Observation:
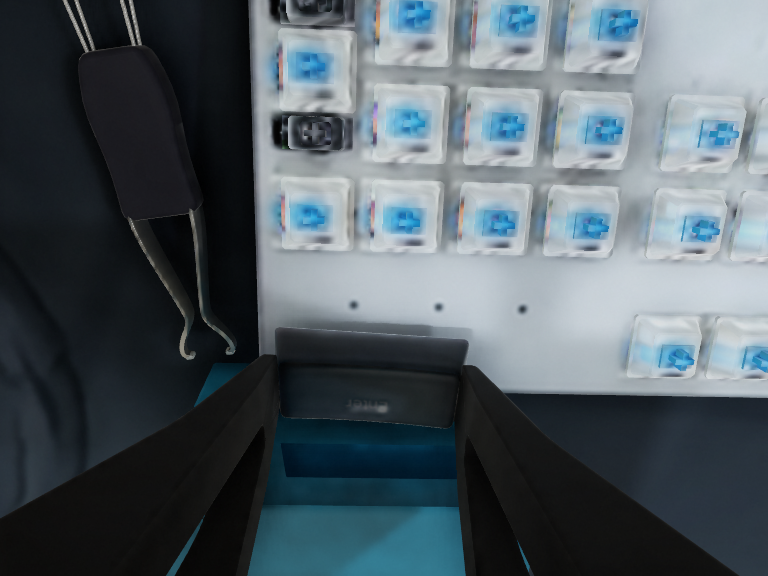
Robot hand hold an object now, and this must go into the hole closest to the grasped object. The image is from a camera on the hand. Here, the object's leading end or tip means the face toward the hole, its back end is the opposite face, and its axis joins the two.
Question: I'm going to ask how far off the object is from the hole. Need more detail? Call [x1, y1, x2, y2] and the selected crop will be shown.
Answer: [170, 200, 540, 570]
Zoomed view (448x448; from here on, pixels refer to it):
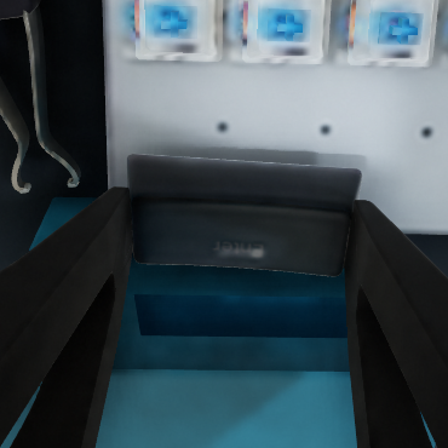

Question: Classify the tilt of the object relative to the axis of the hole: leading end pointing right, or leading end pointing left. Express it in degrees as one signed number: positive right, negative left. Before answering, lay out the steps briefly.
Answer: Leading end at (238, 259)
10 mm back along its center line: (241, 213)
If it were straight, that would be at (240, 213)
The difference has a component of 1.1 px right
At about 5.69 px/mm, that's 1.1 / 5.69 = 0.2 mm
Its back end leans asin(0.2 / 10) = 1° that way, so its leading end points left
Final answer: -1

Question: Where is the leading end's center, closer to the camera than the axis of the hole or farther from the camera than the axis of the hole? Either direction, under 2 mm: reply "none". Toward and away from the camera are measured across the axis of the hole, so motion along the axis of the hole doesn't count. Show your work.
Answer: Leading end at (238, 259), hole at (245, 315)
Gap along the axis ≈ 13.2 mm
Pushed straight in, it lands at (236, 314)
Its miss has a component of 0.9 px farther from the camera
Scale that way ≈ 3.74 px/mm
Offset = 0.9 / 3.74 = 0.2 mm
Final answer: none

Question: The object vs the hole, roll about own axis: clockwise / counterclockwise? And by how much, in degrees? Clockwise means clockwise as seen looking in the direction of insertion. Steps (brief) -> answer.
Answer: Across its leading end, its midline runs from (125, 251) to (351, 266)
Matched to the hole, that would run from (124, 255) to (351, 262)
So it's rolled about 3° clockwise
Final answer: 3° clockwise

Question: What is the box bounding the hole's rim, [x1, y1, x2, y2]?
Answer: [135, 294, 354, 338]

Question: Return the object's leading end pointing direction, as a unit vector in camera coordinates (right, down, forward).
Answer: [-0.06, 0.89, 0.44]

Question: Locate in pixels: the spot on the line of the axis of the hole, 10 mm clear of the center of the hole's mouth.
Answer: (246, 274)

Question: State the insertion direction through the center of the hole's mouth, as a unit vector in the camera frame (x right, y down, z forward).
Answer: [-0.04, 0.90, 0.43]
